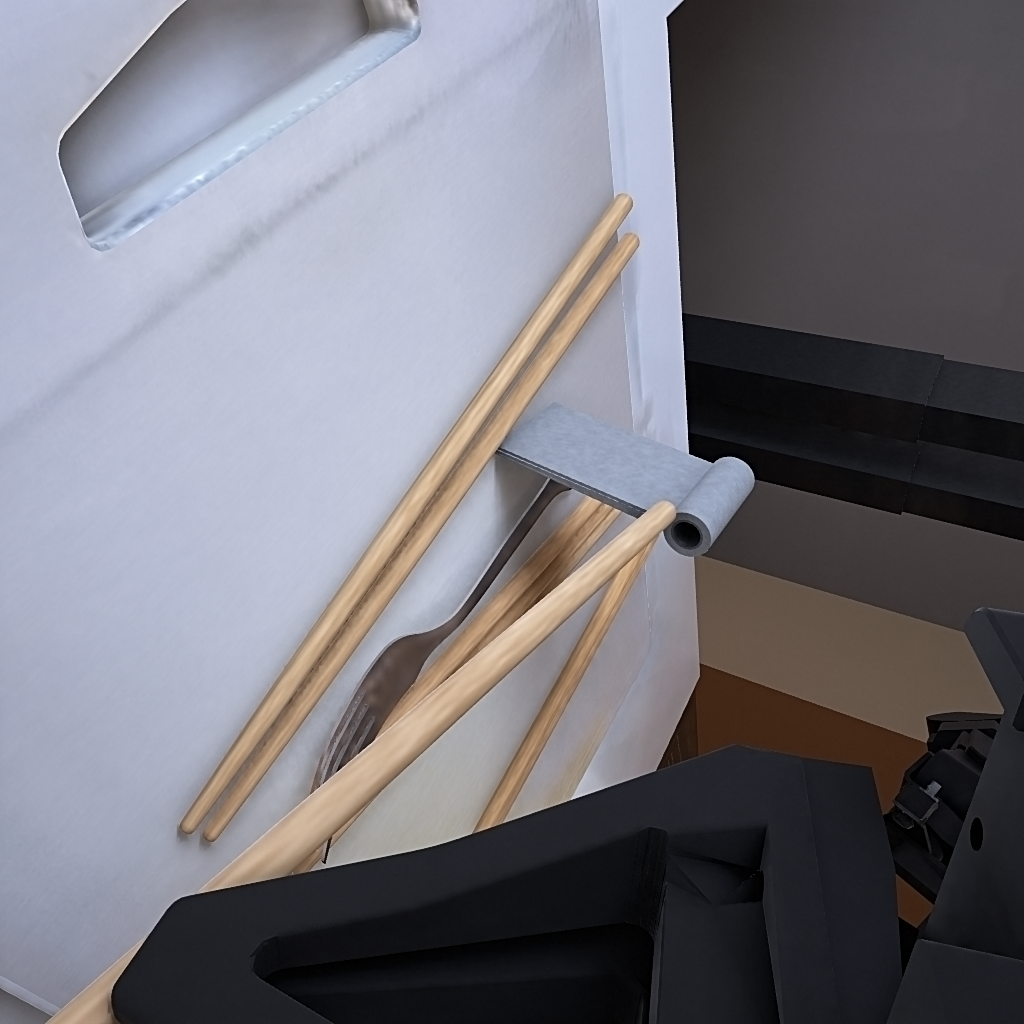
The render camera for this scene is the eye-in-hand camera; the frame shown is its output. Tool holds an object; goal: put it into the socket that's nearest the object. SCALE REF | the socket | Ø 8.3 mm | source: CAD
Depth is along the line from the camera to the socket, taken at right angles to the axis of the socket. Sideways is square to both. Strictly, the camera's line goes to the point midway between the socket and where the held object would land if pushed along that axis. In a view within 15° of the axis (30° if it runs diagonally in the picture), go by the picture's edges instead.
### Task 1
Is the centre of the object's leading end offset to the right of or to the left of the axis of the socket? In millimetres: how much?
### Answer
left, 8.9 mm
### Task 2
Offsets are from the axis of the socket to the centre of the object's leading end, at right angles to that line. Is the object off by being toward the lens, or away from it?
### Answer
Toward the lens, 3.0 mm.
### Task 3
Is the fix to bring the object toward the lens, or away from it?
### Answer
Away from the lens, 3.0 mm.
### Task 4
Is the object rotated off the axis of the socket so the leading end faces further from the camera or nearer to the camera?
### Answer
further
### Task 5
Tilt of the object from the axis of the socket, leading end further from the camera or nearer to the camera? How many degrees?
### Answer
further, 9.1°
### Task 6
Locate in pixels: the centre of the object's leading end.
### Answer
[666, 510]
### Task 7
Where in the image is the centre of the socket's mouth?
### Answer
[686, 534]
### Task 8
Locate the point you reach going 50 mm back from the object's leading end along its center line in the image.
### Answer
[593, 574]
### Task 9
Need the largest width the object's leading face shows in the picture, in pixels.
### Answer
24 px
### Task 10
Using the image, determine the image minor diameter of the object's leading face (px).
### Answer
21 px
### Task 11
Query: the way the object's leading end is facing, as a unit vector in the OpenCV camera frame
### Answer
[0.49, -0.31, 0.81]
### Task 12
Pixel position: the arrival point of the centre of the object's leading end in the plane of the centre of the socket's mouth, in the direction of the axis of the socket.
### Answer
[667, 509]
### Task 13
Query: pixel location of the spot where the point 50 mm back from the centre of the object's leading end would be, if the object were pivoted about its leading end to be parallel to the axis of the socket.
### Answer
[587, 602]
